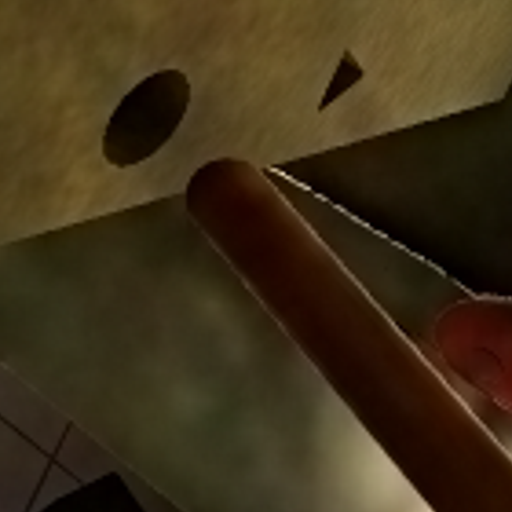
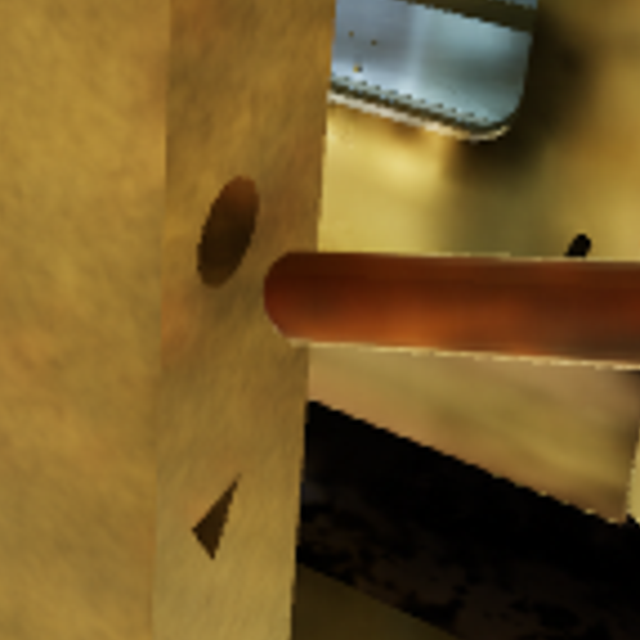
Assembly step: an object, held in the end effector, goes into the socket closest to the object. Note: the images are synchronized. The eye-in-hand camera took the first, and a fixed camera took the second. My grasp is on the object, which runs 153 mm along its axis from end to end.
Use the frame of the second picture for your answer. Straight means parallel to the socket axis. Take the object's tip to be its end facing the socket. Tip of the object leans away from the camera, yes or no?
Yes

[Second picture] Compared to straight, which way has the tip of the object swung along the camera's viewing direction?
Away from the camera

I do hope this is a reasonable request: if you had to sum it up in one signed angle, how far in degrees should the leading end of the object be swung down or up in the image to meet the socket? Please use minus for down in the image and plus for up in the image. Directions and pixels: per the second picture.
+14°

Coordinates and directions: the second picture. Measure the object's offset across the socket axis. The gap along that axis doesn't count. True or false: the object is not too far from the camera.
True

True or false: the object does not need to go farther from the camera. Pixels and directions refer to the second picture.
False

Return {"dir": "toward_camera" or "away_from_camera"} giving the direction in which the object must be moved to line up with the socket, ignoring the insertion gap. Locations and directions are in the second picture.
{"dir": "away_from_camera"}

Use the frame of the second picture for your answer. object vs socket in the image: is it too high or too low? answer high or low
low
